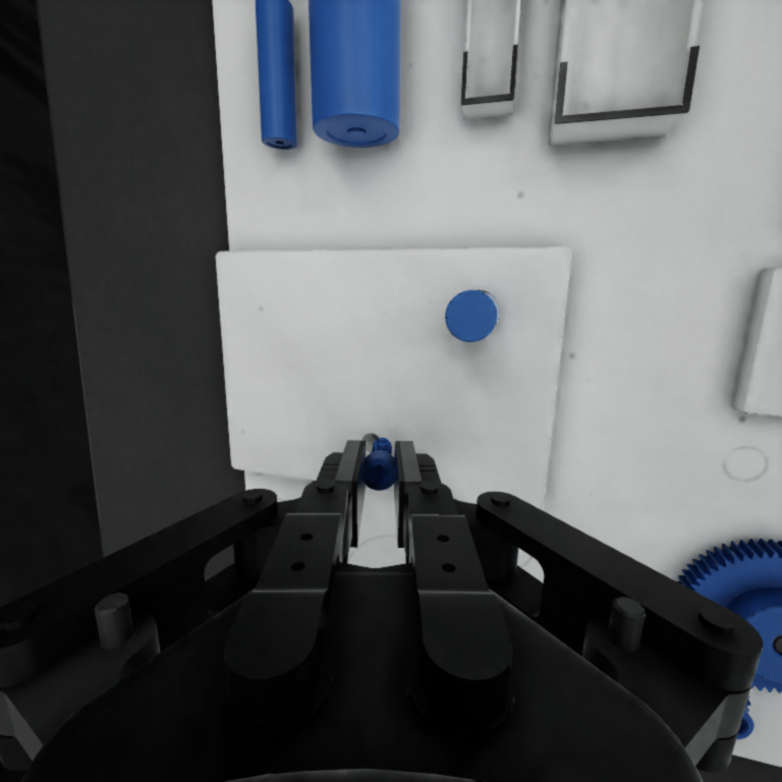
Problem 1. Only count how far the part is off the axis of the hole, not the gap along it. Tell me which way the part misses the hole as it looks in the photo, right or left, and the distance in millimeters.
Right, 7.9 millimeters
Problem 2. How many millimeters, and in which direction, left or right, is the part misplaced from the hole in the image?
7.9 mm, right
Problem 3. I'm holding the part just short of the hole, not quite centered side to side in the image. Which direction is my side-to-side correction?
Leftward.
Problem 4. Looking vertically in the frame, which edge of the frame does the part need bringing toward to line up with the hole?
The bottom edge
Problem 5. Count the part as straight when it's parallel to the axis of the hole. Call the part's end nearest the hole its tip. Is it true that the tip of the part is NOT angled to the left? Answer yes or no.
no
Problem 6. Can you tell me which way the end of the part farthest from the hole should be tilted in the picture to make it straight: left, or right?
Left
